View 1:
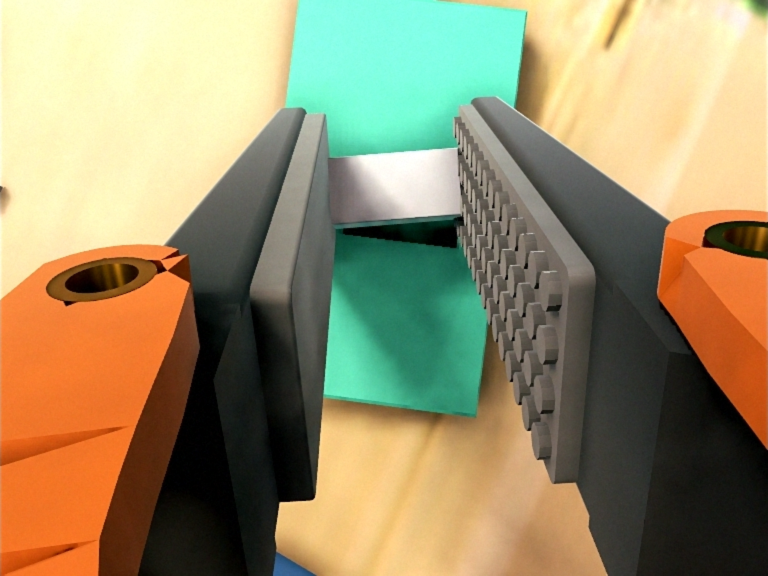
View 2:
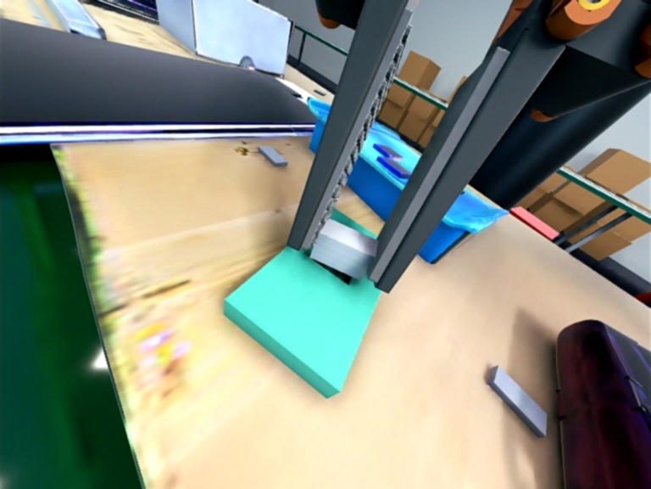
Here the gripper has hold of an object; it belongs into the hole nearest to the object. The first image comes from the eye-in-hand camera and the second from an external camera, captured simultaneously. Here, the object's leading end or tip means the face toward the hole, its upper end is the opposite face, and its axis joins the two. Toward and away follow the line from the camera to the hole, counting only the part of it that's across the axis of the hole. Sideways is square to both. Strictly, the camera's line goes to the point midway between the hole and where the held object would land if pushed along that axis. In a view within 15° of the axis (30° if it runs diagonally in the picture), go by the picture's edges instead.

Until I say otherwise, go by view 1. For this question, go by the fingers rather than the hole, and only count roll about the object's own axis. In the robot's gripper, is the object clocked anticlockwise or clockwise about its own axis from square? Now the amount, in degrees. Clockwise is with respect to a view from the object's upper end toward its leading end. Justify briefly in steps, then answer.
Across its leading end, its midline runs from (331, 198) to (452, 189)
Square in the fingers, that would run from (331, 197) to (452, 190)
So it's rolled about 1° anticlockwise
So: 1° anticlockwise
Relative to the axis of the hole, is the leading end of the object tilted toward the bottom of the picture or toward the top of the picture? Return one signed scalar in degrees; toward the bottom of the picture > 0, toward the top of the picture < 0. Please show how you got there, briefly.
Leading end at (391, 194)
10 mm back along its center line: (393, 187)
If it were straight, that would be at (390, 185)
The difference has a component of 2.4 px toward the bottom of the picture
At about 6.63 px/mm, that's 2.4 / 6.63 = 0.4 mm
Its upper end leans asin(0.4 / 10) = 2° that way, so its leading end points toward the top of the picture
So: -2
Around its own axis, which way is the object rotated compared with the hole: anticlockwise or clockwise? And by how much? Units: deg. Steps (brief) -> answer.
Across its leading end, its midline runs from (331, 198) to (452, 189)
Matched to the hole, that would run from (331, 186) to (451, 201)
So it's rolled about 12° anticlockwise
So: 12° anticlockwise
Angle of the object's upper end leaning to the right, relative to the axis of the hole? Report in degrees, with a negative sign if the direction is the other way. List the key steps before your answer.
Leading end at (391, 194)
10 mm back along its center line: (393, 187)
If it were straight, that would be at (390, 185)
The difference has a component of 3.7 px to the right
At about 6.63 px/mm, that's 3.7 / 6.63 = 0.6 mm
Its upper end leans asin(0.6 / 10) = 3° that way, so its leading end points to the left
So: 3
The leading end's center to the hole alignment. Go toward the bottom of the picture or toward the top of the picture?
Down
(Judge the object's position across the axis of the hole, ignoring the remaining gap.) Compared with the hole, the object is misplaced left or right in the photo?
Left
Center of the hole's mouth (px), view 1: (402, 209)
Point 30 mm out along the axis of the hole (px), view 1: (399, 184)
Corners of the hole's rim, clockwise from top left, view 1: (345, 171), (466, 185), (458, 248), (338, 233)
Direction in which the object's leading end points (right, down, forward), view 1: [-0.02, -0.04, 1.00]
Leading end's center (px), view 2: (338, 260)
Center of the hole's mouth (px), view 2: (332, 261)
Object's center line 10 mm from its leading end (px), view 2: (348, 240)
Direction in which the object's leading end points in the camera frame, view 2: [-0.31, 0.71, 0.63]
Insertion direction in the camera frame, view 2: [-0.35, 0.66, 0.66]
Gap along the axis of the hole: 4.2 mm
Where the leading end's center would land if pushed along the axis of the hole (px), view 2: (334, 266)
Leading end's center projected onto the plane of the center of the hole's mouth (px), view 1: (392, 197)
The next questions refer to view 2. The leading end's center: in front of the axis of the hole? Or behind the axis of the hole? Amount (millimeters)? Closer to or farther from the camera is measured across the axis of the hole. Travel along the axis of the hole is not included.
2.1 mm in front
